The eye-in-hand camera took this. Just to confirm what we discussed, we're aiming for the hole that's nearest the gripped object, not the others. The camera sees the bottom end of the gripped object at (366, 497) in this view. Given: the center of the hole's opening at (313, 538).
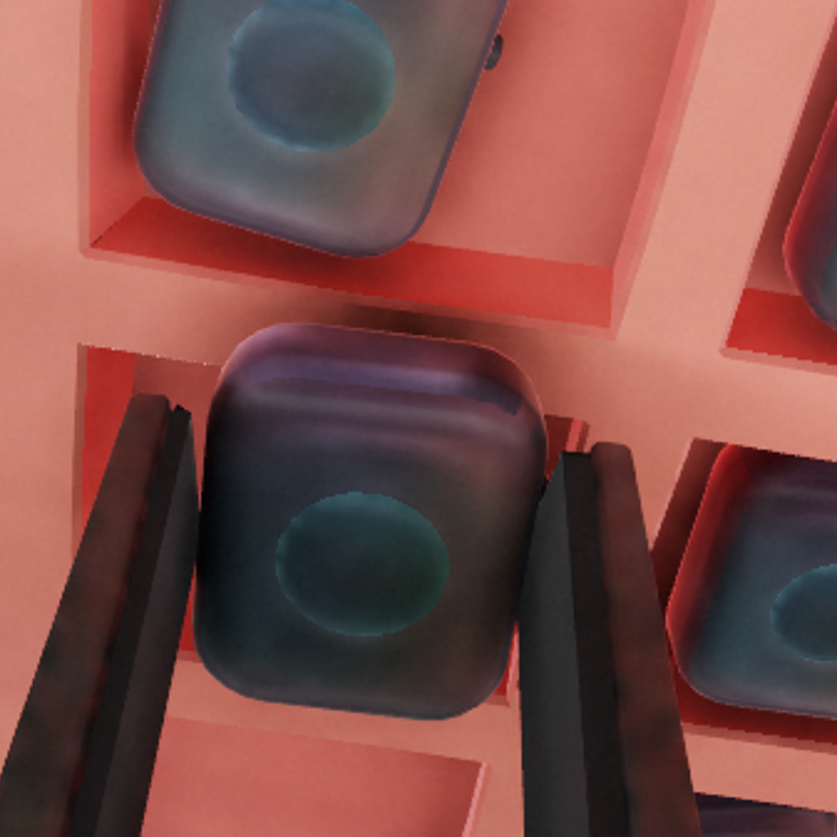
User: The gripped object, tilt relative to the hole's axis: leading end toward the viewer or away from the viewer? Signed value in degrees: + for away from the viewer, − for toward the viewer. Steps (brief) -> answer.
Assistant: If it were straight, the gripped object would be seen about 43° from end-on
It's seen about 37° from end-on
Its tail end leans 43 - 37 = 6° toward the viewer, so its leading end points away from the viewer
Final answer: 6
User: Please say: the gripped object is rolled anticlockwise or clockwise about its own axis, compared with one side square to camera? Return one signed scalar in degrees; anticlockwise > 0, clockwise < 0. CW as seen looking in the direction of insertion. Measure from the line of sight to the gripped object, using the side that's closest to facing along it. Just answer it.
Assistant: -3
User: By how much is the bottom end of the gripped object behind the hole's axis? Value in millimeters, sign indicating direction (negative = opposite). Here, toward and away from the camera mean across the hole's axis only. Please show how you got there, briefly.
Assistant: Leading end at (366, 497), hole at (313, 538)
Gap along the axis ≈ 10.9 mm
Pushed straight in, it lands at (371, 438)
Its miss has a component of 106.0 px toward the viewer
Scale that way ≈ 5.57 px/mm
Offset = 106.0 / 5.57 = 19.0 mm
Final answer: -19.0
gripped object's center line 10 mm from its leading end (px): (362, 552)
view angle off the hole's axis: 46°
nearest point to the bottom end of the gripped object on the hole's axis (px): (304, 601)
